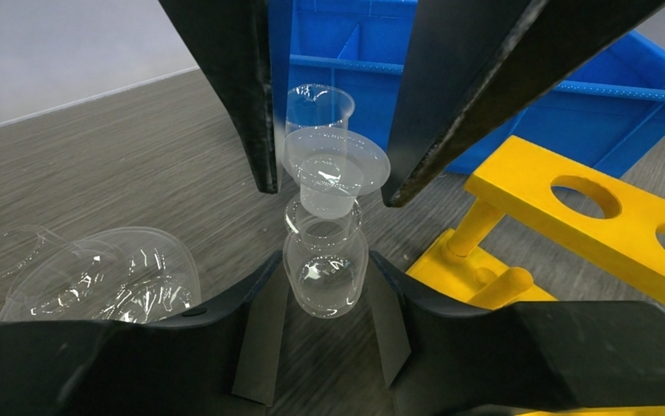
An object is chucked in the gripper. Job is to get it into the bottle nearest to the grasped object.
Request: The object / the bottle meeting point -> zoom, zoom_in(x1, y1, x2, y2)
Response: zoom_in(260, 100, 410, 250)
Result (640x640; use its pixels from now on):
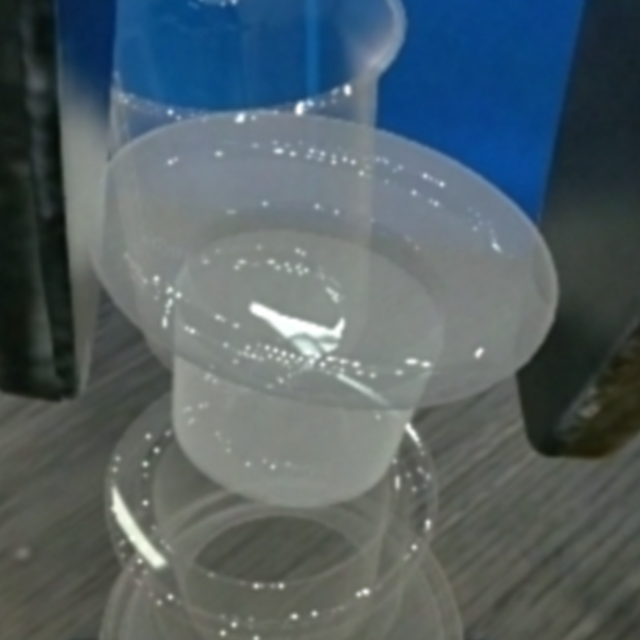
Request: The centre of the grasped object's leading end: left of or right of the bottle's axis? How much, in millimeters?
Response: Right, 2 mm
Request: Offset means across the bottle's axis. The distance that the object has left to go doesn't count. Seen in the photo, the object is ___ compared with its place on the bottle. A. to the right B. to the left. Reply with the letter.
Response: A
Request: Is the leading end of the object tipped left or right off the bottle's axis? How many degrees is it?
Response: Left, 11 degrees
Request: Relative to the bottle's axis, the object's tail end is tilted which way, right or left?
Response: Right
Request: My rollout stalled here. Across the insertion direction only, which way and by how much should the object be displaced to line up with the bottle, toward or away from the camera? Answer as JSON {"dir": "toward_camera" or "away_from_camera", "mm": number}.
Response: {"dir": "toward_camera", "mm": 1}
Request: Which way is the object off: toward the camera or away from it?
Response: Away from the camera, 1 mm.
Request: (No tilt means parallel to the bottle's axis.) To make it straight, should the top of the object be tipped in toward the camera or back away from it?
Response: It should be tipped 7 degrees in toward the camera.
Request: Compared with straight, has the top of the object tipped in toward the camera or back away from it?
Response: It has tipped 7 degrees back away from the camera.
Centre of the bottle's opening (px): (270, 478)
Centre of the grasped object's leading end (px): (285, 425)
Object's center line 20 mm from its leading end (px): (325, 246)
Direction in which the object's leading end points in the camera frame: [-0.18, 0.72, 0.67]
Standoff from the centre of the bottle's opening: 6 mm
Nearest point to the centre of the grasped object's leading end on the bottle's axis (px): (268, 437)
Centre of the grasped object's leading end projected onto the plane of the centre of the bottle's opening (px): (286, 467)
